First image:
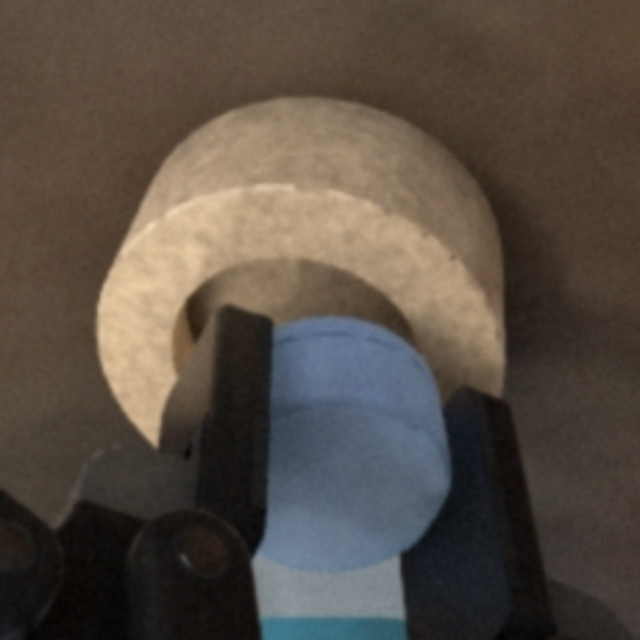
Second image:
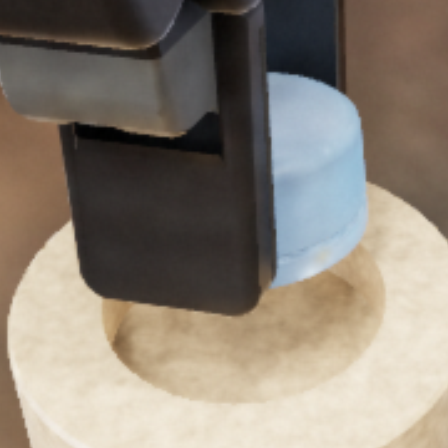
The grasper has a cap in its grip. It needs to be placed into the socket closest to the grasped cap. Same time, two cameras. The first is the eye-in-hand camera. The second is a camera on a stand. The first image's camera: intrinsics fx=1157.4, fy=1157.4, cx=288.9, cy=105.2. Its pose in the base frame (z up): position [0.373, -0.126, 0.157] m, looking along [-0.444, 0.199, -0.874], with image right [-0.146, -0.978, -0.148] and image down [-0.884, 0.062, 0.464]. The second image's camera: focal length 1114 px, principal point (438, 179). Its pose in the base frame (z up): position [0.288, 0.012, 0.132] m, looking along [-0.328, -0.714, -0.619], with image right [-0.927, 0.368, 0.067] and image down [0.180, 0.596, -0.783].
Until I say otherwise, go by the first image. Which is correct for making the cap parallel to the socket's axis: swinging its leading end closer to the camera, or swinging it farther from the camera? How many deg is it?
closer, 4 degrees
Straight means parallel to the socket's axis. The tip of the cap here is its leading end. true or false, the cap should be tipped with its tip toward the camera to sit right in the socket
true
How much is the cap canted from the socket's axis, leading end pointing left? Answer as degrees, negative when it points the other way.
9
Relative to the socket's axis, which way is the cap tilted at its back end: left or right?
right
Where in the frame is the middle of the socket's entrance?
(295, 362)
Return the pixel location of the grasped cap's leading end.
(325, 406)
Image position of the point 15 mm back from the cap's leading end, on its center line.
(332, 486)
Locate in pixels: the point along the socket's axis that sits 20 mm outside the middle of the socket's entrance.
(272, 465)
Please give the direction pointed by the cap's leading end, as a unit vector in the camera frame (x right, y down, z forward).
[-0.02, -0.43, 0.90]
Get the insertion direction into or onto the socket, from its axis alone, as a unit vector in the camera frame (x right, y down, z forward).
[0.15, -0.46, 0.87]
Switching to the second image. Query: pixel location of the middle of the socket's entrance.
(246, 295)
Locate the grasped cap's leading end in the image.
(249, 226)
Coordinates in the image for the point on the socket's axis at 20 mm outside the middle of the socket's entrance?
(239, 174)
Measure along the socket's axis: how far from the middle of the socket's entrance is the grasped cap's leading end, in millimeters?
7.2 mm
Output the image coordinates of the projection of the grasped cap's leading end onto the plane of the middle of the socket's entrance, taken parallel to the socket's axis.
(251, 266)
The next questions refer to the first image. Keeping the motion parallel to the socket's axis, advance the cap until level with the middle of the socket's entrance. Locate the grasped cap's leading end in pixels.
(332, 372)
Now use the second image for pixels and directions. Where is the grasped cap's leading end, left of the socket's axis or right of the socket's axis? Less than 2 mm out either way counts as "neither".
neither
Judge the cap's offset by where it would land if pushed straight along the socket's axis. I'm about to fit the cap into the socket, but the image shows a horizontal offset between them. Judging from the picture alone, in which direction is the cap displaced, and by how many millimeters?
Right, 0.8 mm.
